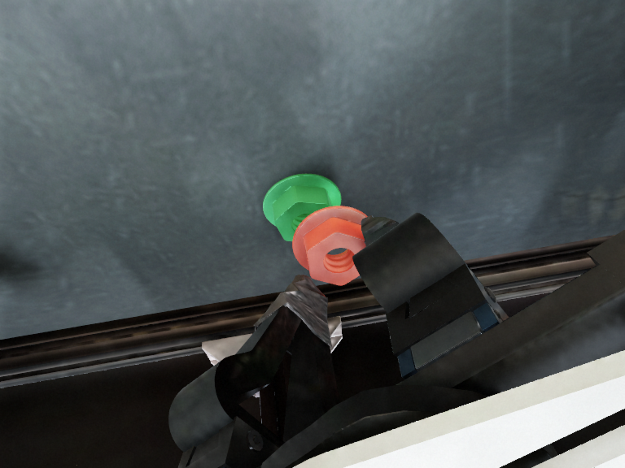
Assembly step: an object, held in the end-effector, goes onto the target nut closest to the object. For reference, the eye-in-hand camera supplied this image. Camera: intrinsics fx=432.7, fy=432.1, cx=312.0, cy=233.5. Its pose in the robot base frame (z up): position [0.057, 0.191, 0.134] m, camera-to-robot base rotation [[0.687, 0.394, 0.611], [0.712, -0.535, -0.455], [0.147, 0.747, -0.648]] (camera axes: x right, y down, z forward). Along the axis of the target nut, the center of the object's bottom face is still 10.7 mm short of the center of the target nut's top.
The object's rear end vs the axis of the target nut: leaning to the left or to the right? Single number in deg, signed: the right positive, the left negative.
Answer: 0
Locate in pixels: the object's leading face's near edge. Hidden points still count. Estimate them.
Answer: x=327, y=205
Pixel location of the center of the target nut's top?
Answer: x=306, y=224
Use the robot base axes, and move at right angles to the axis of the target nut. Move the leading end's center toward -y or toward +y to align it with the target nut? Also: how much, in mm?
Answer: -y, 7.2 mm
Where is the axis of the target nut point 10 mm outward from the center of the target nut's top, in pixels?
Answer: x=309, y=242
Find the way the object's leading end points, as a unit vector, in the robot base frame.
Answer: [0.19, -0.13, -0.97]
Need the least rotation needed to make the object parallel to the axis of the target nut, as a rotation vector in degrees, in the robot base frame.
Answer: [8, 11, 0]
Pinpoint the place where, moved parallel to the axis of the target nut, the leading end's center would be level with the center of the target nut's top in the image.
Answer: x=330, y=221
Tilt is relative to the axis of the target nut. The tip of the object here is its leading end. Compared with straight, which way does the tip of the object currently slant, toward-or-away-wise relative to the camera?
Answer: Away from the camera
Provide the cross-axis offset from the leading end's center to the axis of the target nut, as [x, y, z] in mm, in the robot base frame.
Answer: [-7.1, -7.2, 0.0]
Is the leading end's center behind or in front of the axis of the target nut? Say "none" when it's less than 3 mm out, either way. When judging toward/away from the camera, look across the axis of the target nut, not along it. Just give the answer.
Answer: none
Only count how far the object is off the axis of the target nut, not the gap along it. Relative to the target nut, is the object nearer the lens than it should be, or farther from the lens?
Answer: Farther
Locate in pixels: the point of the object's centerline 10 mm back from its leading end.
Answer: x=338, y=256
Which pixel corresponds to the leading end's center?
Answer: x=334, y=240
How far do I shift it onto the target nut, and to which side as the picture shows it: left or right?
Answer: 10.0 mm to the left
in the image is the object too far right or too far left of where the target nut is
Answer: too far right
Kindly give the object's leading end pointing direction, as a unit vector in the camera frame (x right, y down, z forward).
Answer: [-0.10, -0.58, 0.81]
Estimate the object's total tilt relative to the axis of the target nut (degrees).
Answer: 14°
